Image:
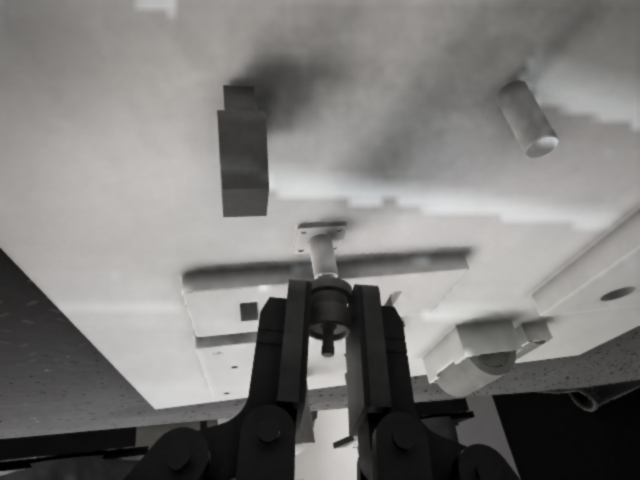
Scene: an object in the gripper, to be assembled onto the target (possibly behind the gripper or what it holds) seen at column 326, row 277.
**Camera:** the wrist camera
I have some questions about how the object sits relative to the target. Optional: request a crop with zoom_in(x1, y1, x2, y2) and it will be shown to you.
zoom_in(210, 250, 380, 420)
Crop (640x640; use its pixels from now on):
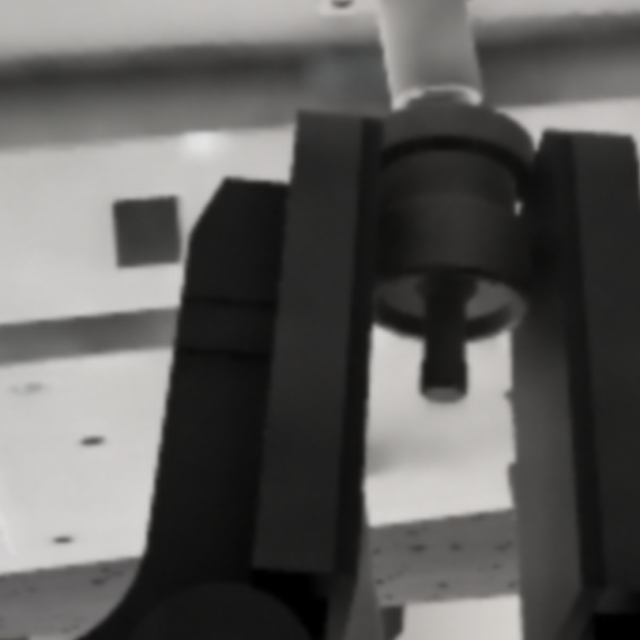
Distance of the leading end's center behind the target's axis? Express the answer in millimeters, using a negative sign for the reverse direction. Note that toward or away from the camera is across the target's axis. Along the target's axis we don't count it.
-7
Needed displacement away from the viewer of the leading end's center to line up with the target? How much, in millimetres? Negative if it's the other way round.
7
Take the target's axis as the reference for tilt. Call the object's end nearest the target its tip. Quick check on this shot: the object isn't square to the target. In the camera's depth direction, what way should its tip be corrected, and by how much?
Toward the camera, 7°
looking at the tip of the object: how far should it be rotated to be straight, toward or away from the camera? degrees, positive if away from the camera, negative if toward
-7°
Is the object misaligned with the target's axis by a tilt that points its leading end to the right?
yes
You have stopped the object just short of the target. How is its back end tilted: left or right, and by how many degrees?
Left, 10°
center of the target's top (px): [438, 105]
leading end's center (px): [447, 145]
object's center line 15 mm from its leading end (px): [445, 309]
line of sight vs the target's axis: 64°
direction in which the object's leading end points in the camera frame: [0.03, -0.79, 0.61]
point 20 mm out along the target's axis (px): [476, 316]
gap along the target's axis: 7 mm
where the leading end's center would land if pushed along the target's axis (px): [434, 70]
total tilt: 12°
